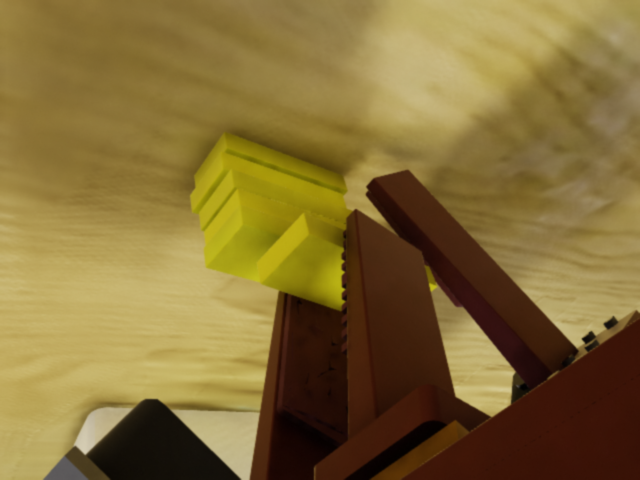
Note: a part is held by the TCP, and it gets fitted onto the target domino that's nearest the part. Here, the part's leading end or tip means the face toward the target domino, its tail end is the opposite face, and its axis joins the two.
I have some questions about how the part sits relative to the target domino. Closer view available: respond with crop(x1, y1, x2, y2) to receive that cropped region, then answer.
crop(220, 50, 600, 430)
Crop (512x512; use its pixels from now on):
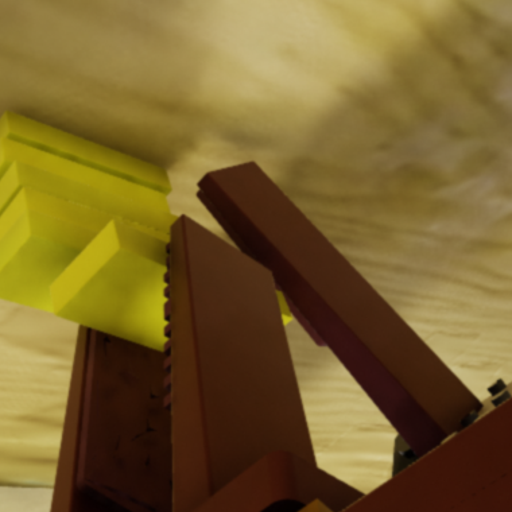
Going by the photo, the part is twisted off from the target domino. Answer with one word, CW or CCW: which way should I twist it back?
CCW
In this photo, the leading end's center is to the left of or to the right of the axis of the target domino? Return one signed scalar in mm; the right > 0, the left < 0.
15.1
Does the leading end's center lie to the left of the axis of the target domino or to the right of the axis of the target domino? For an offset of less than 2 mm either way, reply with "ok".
Right
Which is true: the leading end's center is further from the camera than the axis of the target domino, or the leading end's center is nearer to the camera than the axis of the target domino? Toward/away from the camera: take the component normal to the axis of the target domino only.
Nearer
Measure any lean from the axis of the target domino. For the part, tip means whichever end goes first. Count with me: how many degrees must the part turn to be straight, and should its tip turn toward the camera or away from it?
3 degrees, toward the camera.
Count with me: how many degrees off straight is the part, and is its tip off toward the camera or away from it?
3 degrees, away from the camera.
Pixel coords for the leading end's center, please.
(170, 289)
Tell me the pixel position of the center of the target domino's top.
(95, 292)
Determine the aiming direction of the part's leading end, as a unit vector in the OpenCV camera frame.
[-0.20, -0.72, 0.67]
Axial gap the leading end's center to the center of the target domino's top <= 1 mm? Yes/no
No
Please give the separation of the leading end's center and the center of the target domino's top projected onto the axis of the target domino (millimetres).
11.6
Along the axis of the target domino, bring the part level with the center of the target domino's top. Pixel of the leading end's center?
(158, 244)
